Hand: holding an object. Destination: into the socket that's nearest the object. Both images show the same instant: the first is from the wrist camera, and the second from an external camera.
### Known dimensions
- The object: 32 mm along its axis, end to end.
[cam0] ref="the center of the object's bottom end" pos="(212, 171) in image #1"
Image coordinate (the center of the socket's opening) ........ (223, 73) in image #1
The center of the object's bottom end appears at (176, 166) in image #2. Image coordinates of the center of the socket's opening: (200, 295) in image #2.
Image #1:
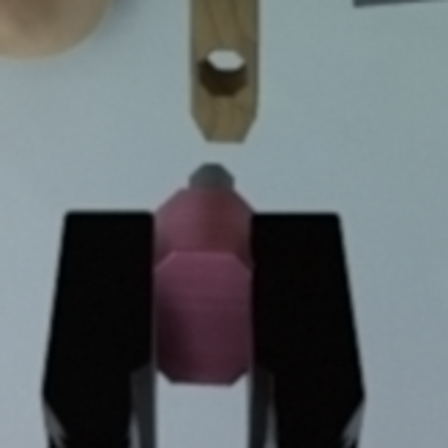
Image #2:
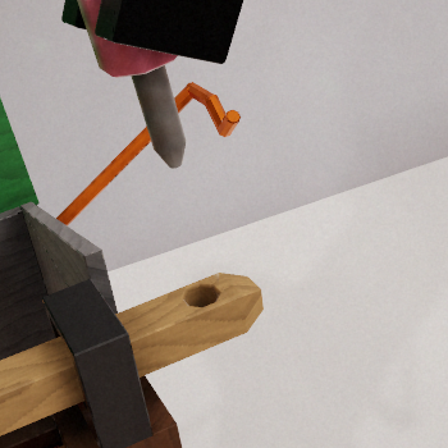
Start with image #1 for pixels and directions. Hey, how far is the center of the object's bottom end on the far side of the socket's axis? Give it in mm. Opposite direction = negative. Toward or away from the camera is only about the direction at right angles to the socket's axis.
-0.3

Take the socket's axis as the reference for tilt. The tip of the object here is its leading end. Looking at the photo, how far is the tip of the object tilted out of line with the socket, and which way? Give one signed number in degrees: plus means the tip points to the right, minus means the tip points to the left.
-2°

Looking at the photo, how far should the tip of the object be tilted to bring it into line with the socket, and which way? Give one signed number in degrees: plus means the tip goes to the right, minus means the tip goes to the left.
2°

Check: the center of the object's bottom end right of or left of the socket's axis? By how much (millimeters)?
0.5 mm right

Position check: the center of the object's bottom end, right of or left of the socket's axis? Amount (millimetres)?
0.5 mm right

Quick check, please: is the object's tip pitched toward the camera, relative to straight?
No
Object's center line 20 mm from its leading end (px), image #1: (206, 255)
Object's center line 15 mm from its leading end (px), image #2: (151, 83)
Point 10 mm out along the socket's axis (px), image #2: (193, 250)
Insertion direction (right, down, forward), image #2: [0.23, 0.82, 0.52]
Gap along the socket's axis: 26.9 mm
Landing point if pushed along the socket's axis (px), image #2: (198, 294)
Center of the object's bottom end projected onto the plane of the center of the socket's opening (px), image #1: (227, 72)
